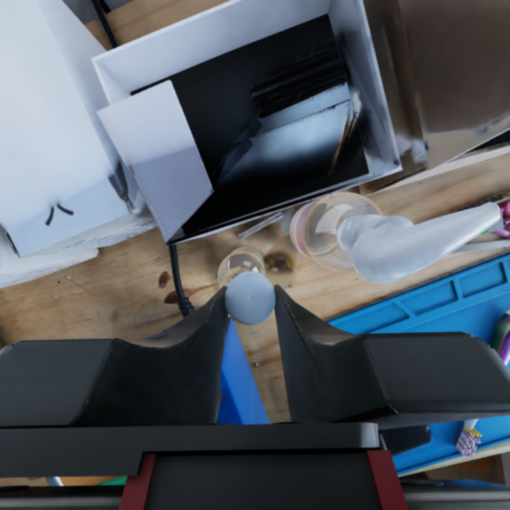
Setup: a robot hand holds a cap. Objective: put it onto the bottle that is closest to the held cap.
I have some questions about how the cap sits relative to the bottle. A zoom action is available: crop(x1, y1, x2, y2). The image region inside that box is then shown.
crop(210, 220, 330, 340)
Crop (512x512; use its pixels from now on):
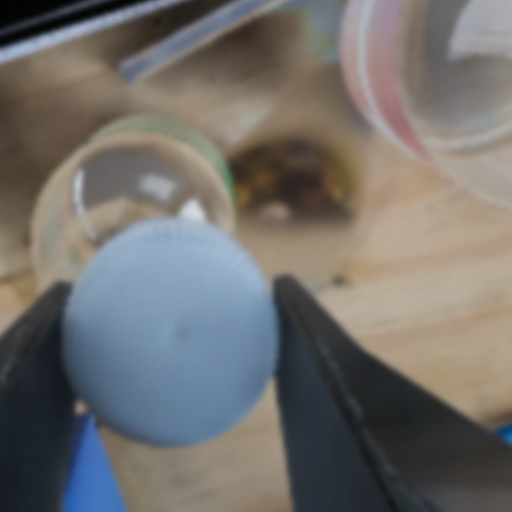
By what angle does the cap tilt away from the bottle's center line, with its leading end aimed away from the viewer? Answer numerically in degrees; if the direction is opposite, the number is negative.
7
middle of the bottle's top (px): (111, 294)
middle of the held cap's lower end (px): (172, 311)
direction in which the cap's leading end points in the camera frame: [0.00, -0.02, 1.00]
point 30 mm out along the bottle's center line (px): (88, 357)
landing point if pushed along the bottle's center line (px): (174, 299)
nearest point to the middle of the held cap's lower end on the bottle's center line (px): (107, 305)
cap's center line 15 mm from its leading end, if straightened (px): (168, 342)
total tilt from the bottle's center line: 7 degrees
